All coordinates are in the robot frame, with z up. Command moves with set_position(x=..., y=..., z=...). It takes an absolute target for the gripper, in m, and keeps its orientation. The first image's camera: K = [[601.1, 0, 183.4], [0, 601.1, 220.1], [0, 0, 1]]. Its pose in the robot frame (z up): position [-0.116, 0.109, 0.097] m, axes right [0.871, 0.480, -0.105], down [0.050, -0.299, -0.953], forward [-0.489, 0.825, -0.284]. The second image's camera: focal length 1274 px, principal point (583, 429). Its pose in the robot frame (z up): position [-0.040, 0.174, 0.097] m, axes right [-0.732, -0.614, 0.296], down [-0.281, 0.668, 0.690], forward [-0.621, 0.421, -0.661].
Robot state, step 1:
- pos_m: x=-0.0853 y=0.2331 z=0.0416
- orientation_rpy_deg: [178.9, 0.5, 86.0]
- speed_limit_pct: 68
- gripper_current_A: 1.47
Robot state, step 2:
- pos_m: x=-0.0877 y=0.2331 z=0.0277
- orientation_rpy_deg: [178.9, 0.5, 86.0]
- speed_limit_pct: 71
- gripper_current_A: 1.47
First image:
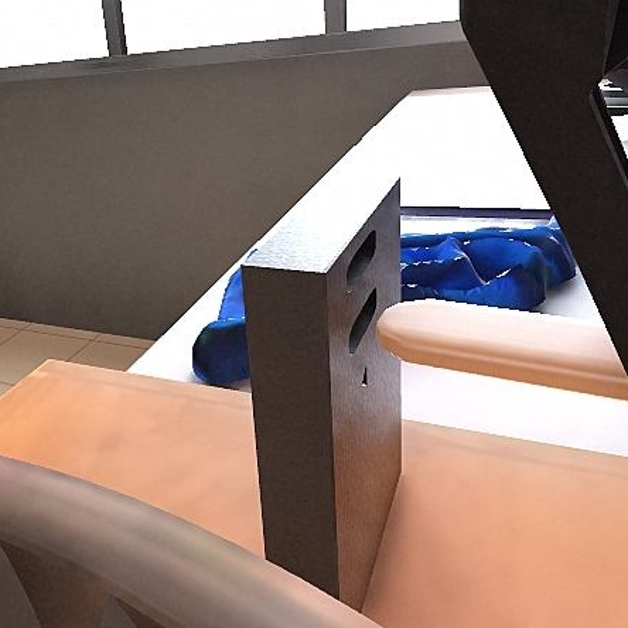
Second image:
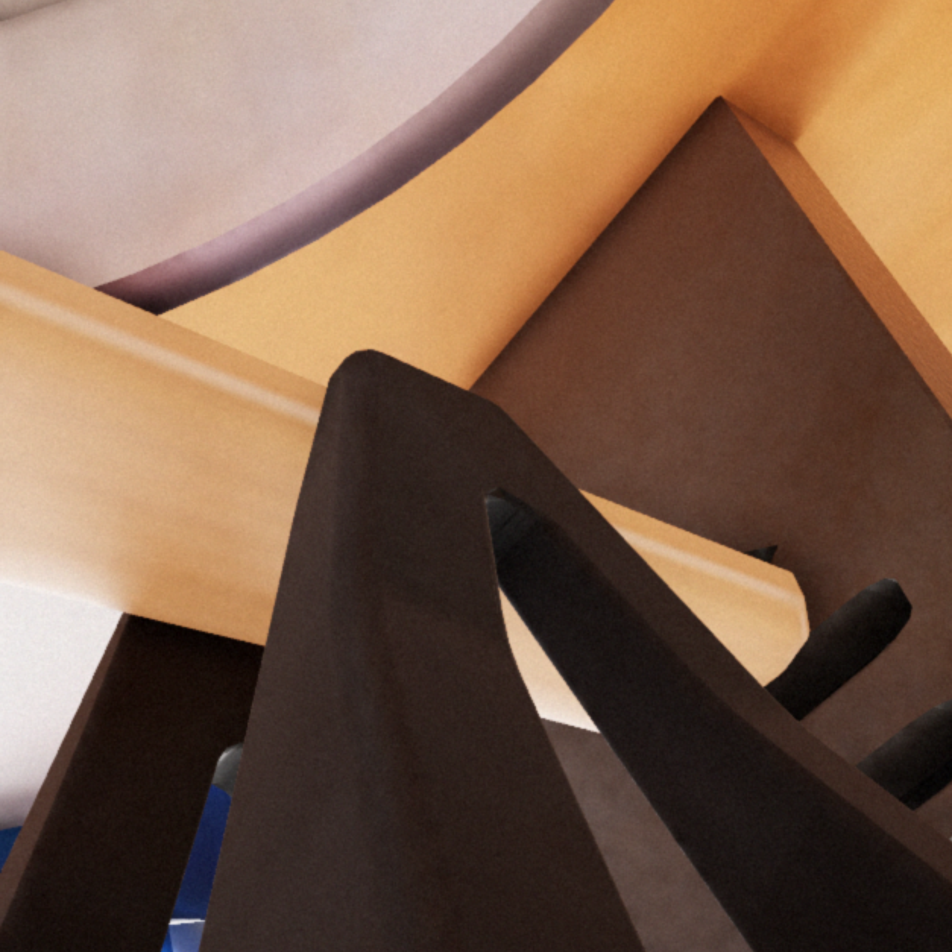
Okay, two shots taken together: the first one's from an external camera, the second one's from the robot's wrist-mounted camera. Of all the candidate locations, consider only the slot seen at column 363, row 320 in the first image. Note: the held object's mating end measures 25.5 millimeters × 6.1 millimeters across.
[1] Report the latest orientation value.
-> [178.9, 0.5, 86.0]
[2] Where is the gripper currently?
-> x=-0.0877 y=0.2331 z=0.0277
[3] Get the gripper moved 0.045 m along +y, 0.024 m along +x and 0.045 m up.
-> set_position(x=-0.0637, y=0.2781, z=0.0727)
